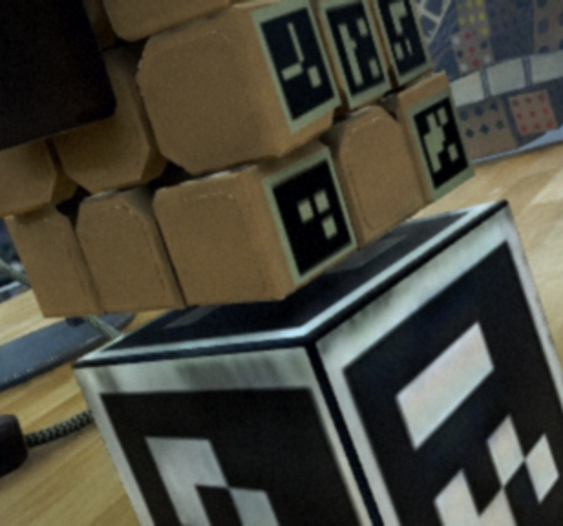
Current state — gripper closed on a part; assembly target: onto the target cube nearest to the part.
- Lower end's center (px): (263, 248)
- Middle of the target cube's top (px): (287, 280)
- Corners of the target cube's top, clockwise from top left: (65, 364), (277, 248), (510, 196), (307, 339)
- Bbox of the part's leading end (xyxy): [40, 177, 481, 322]
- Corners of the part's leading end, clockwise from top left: (40, 322), (252, 216), (481, 177), (282, 307)
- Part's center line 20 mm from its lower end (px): (226, 137)
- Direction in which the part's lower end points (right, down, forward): [0.30, 0.93, 0.22]
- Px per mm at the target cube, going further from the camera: 1.1
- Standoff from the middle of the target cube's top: 0.59 cm
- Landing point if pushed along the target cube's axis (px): (275, 280)
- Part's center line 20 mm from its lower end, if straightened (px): (221, 139)

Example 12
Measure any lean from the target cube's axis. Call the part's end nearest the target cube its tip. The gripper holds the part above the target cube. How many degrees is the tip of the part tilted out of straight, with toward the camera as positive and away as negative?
-3°

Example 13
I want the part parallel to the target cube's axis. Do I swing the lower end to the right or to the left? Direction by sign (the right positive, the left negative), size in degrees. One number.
3

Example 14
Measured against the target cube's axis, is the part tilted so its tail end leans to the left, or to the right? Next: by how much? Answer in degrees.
3° right

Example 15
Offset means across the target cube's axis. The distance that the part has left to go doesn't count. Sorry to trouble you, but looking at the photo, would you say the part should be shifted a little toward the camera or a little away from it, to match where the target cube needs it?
toward

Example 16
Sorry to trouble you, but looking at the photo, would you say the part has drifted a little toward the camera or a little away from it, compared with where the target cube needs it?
away
